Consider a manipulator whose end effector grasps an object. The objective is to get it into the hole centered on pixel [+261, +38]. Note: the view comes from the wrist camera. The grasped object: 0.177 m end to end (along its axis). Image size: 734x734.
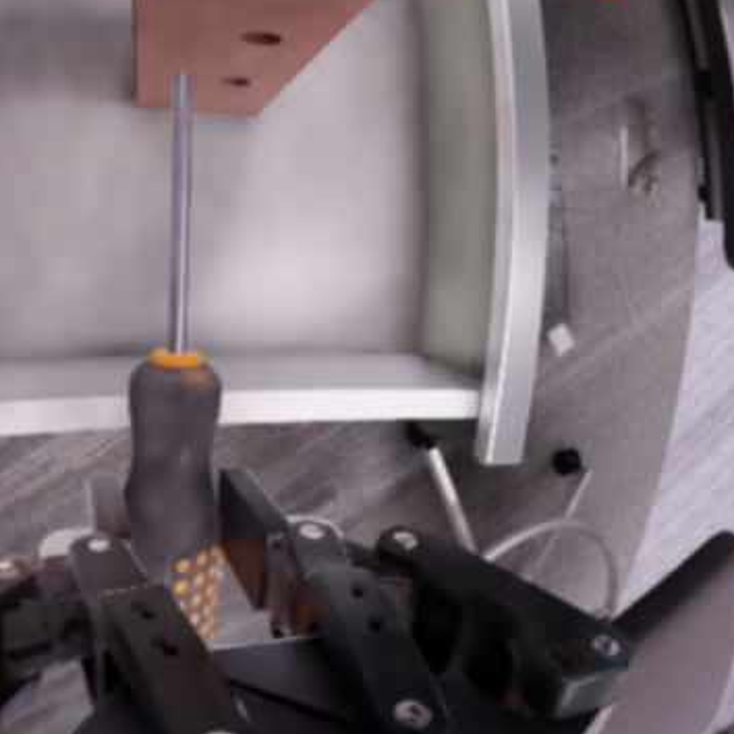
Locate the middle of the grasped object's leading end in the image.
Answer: (182, 68)
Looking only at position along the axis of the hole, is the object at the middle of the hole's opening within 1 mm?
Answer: no
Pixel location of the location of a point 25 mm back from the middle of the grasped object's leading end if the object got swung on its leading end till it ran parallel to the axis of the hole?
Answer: (179, 168)
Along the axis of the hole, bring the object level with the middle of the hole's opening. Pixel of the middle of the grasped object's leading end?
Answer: (183, 40)
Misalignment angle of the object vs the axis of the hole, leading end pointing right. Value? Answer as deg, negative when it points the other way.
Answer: -0.7
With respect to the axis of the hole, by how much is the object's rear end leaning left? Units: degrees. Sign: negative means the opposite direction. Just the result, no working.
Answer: -0.7
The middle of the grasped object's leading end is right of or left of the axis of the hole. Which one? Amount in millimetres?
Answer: 17.9 mm left
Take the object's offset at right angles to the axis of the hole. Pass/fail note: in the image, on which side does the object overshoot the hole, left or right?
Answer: Left
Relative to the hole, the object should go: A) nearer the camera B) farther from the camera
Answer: A
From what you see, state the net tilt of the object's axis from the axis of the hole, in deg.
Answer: 1.1
